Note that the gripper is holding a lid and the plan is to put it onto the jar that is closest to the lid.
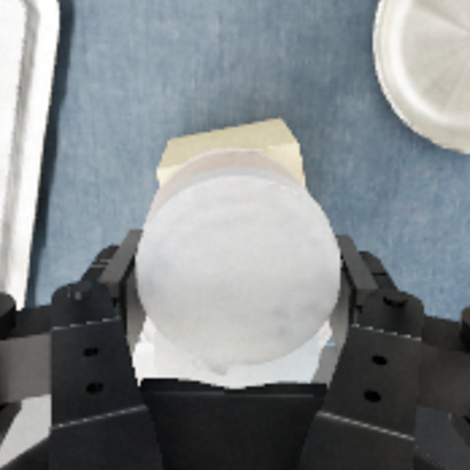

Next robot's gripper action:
Swing the lid's back end 3° right, pivoting on its leading end. Move the lid 2.5 mm left and 30.0 mm away from the camera. Then slide it straight on.
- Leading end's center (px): [238, 258]
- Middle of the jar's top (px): [237, 352]
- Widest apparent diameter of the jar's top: 169 px
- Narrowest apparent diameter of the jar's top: 147 px
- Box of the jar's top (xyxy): [152, 274, 320, 423]
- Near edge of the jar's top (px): [230, 274]
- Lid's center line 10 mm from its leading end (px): [238, 276]
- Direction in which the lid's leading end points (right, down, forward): [0.01, -0.22, 0.97]
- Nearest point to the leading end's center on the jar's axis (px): [237, 357]
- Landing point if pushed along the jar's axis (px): [238, 255]
